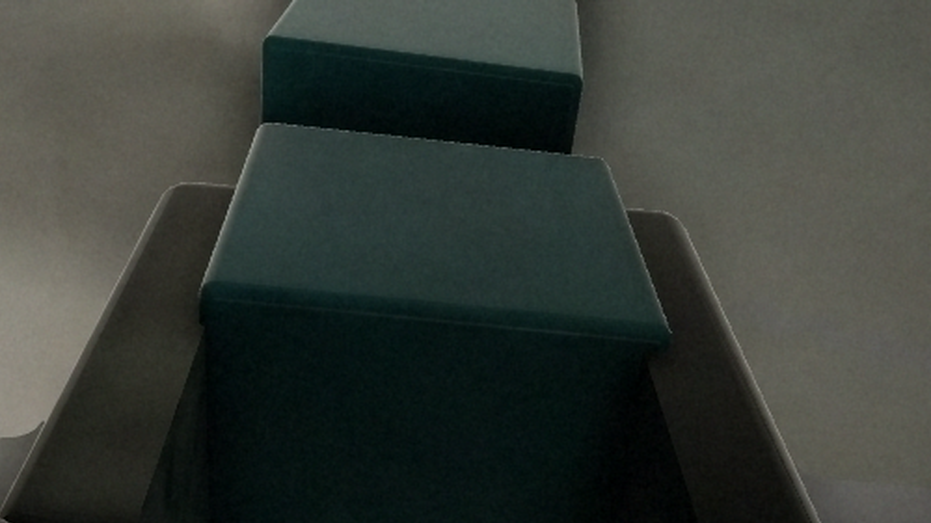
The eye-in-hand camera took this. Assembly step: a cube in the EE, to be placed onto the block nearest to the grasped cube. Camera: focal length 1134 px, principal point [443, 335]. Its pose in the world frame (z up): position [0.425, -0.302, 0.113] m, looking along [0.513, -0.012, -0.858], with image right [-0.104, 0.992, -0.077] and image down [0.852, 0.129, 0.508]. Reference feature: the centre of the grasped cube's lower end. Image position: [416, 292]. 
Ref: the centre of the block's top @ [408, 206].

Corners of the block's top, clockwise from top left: [258, 35], [587, 76], [538, 356], [252, 318]
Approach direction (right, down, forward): [0.08, -0.51, 0.86]
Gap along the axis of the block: 9.8 mm
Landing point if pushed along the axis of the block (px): [428, 237]
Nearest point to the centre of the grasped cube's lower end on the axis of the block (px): [394, 259]
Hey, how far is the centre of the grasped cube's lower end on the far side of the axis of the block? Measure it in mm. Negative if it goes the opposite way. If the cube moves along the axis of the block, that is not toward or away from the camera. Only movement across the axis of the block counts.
2.4
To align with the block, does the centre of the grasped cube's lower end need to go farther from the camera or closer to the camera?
Closer
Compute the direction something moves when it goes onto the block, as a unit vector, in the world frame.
[0.00, 0.00, -1.00]
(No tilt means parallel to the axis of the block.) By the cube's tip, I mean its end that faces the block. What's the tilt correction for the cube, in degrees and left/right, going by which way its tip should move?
5° right
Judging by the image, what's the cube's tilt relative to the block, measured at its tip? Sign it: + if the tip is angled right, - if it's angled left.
-5°
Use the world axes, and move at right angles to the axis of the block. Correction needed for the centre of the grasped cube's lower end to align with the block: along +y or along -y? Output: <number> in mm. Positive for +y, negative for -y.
-2.0
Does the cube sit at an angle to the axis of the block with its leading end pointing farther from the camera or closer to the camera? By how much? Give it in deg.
Farther, 1°
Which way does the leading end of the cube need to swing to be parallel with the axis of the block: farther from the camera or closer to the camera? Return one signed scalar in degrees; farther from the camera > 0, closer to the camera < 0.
-1
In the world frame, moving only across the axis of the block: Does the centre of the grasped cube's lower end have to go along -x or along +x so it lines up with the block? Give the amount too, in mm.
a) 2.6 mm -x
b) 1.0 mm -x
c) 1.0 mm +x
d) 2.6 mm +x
a
